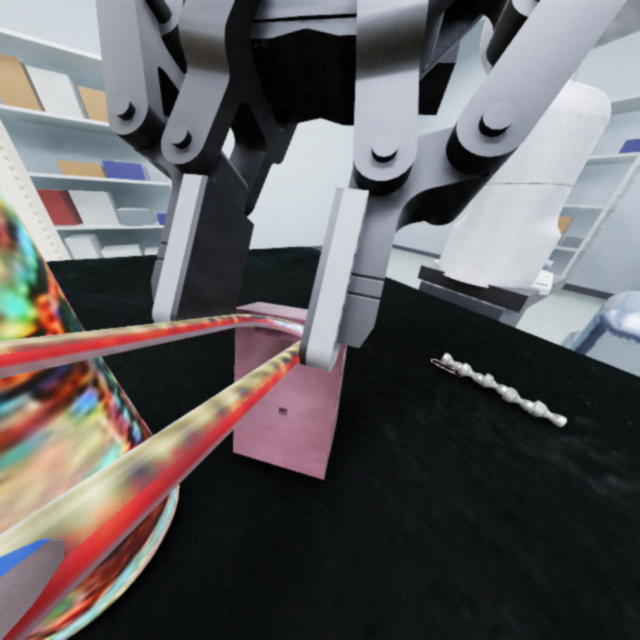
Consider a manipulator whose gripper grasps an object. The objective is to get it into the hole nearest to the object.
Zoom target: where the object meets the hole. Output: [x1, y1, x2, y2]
[50, 180, 380, 510]
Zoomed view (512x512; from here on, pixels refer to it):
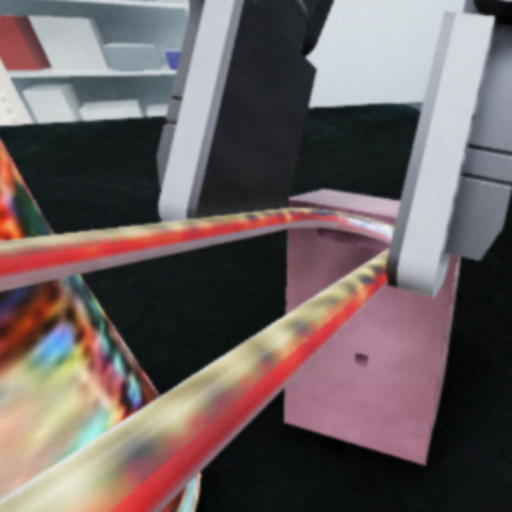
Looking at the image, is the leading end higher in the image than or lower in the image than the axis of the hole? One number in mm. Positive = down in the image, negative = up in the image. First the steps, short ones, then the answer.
Leading end at (367, 224), hole at (371, 238)
Gap along the axis ≈ 5.0 mm
Pushed straight in, it lands at (374, 220)
Its miss has a component of 18.2 px up in the image
Scale that way ≈ 3.76 px/mm
Offset = 18.2 / 3.76 = 4.8 mm
Answer: -4.8
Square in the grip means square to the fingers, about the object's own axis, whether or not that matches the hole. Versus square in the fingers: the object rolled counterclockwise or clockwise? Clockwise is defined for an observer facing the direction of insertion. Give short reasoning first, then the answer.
Across its leading end, its midline runs from (365, 232) to (368, 216)
Square in the fingers, that would run from (366, 232) to (368, 216)
So it's rolled about 2° clockwise
Answer: Clockwise
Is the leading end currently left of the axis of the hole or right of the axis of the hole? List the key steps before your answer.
Leading end at (367, 224), hole at (371, 238)
Gap along the axis ≈ 5.0 mm
Pushed straight in, it lands at (374, 220)
Its miss has a component of 3.1 px right
Scale that way ≈ 3.69 px/mm
Offset = 3.1 / 3.69 = 0.8 mm
Answer: Right
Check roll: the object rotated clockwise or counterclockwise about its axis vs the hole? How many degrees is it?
4 degrees clockwise
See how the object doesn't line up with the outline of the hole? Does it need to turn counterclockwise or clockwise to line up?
counterclockwise
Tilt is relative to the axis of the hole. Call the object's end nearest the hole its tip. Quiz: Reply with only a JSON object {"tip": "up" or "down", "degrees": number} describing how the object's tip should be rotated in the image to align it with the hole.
{"tip": "up", "degrees": 6}
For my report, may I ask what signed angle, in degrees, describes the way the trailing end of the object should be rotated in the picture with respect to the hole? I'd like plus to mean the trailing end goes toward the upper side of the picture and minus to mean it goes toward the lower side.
-6°
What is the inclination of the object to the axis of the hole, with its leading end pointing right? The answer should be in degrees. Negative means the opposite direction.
-2
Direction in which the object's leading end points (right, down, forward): [0.17, -0.10, 0.98]
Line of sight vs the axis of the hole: 26 degrees
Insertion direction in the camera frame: [0.21, -0.21, 0.95]
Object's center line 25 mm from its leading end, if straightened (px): (313, 259)
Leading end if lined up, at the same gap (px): (364, 243)
